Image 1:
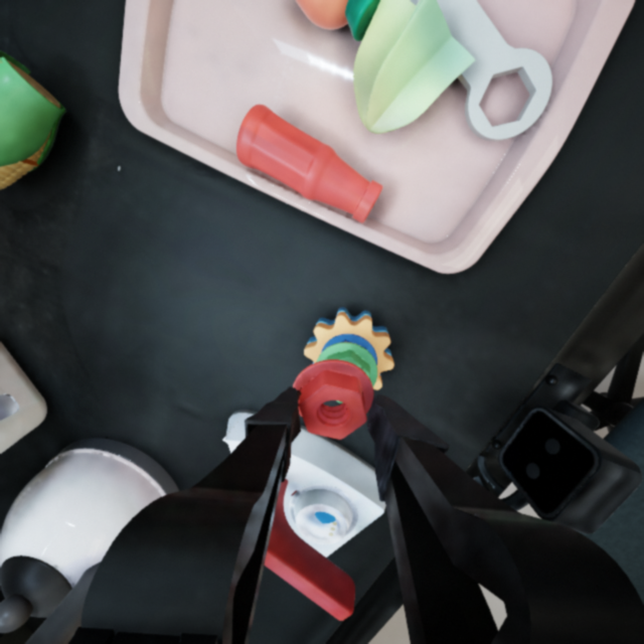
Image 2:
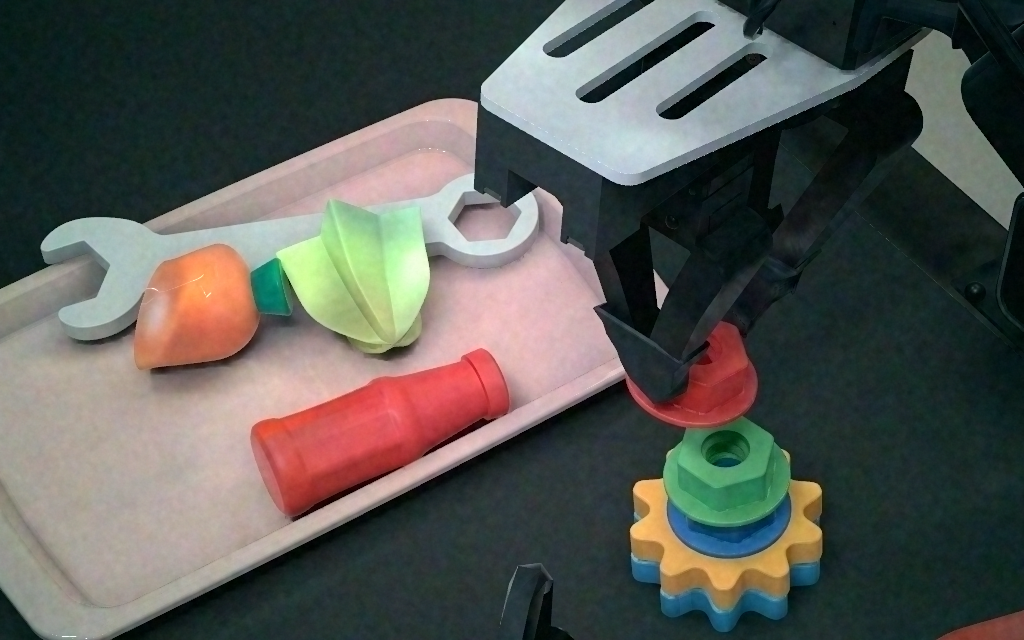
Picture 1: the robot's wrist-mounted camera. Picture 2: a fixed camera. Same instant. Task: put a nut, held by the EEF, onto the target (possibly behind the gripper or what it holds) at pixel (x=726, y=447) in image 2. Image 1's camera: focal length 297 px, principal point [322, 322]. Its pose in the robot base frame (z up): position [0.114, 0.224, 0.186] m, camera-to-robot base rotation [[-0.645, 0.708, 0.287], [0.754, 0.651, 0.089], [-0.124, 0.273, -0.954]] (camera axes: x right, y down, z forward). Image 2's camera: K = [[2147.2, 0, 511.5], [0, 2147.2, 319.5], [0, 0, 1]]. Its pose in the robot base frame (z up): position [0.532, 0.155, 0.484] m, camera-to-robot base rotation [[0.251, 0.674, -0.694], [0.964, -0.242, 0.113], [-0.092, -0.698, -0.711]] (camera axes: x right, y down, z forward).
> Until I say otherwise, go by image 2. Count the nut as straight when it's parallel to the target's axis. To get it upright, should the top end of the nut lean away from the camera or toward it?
toward
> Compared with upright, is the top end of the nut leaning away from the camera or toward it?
away
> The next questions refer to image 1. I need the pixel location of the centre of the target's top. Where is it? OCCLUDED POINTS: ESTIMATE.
[345, 381]
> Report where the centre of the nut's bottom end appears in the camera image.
[332, 393]
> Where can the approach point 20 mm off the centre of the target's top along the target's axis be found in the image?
[342, 402]
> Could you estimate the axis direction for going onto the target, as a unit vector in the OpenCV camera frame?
[0.12, -0.27, 0.95]
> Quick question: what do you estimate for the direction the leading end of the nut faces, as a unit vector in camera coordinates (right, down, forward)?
[0.01, -0.40, 0.92]
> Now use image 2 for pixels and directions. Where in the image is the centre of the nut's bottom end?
[690, 380]
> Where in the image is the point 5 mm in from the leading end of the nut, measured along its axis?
[693, 367]
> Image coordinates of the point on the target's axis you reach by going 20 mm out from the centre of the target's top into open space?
[724, 397]
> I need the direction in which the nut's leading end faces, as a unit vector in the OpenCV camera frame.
[-0.08, 0.71, 0.70]
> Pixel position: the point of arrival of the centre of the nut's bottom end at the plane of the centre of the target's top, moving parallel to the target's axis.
[694, 447]
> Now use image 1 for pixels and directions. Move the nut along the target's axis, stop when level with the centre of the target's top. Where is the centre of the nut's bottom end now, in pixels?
[337, 367]
